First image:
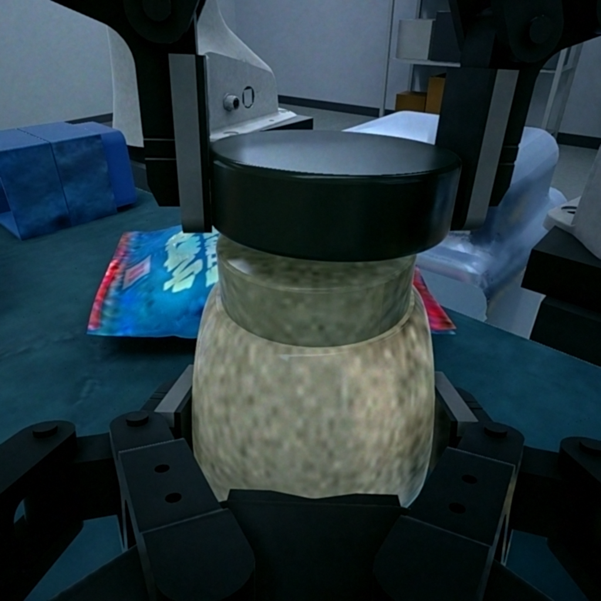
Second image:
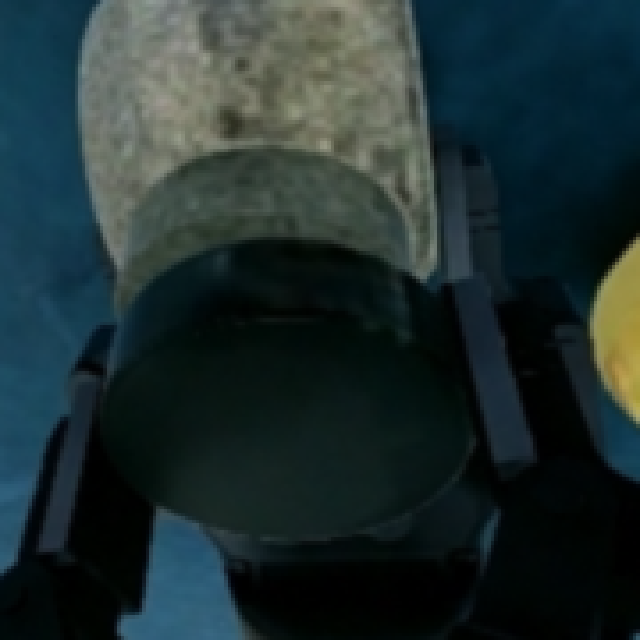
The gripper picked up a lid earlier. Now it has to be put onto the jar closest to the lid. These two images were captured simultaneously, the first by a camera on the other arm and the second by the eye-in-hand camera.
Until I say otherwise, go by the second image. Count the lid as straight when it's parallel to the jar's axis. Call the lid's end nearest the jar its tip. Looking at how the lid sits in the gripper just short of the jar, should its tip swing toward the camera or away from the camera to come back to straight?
Its tip should swing 5° toward the camera.

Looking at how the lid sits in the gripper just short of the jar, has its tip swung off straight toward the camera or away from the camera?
Its tip has swung 5° away from the camera.

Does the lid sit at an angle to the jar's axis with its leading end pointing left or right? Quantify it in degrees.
left, 1°

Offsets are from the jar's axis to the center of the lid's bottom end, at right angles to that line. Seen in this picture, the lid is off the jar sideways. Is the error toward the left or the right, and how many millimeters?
Toward the right, 4 mm

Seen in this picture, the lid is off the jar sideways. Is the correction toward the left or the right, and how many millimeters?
Toward the left, 4 mm

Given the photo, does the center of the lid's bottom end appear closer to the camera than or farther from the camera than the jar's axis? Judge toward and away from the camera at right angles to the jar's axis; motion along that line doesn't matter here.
farther

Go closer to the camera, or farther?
Closer.
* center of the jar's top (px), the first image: (315, 238)
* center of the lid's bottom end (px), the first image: (328, 218)
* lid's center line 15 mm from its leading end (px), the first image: (332, 159)
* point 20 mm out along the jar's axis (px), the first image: (317, 165)
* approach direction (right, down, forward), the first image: [0.00, 0.84, 0.54]
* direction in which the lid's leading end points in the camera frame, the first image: [-0.04, 0.89, 0.46]
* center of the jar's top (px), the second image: (263, 321)
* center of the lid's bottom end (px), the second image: (283, 364)
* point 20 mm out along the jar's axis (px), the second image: (259, 414)
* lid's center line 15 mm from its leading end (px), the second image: (283, 432)
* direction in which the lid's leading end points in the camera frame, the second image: [0.07, -0.68, 0.73]
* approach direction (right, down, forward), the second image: [0.07, -0.74, 0.67]
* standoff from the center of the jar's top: 7 mm
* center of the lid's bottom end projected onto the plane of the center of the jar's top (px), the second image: (284, 332)
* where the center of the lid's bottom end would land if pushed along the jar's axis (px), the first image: (327, 244)
